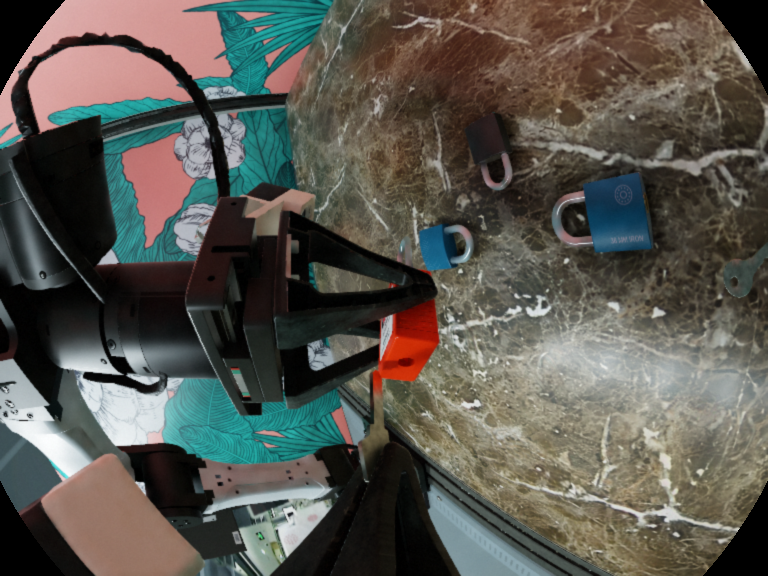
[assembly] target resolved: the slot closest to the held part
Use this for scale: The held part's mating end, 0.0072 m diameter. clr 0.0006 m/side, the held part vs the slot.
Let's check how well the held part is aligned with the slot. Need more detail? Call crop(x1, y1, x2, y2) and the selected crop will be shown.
crop(310, 310, 440, 440)
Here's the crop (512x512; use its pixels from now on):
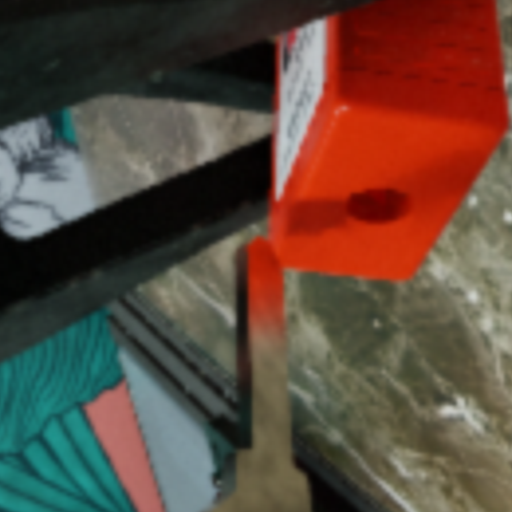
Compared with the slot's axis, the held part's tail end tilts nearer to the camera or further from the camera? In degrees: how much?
1° nearer
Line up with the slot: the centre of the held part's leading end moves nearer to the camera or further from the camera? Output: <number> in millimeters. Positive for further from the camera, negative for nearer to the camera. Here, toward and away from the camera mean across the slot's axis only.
-6
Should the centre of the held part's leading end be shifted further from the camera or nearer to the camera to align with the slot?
nearer
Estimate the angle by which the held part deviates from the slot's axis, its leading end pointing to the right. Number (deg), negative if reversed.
-4
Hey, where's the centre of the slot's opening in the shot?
(379, 206)
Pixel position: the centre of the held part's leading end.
(257, 239)
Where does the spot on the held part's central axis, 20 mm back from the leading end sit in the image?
(263, 388)
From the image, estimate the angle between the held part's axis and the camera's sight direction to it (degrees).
60
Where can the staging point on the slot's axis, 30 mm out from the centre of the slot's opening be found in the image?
(382, 442)
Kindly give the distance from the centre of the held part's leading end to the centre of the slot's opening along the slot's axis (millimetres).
2
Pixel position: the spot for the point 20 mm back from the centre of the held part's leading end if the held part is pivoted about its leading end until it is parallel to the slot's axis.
(250, 389)
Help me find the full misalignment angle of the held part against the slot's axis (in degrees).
4
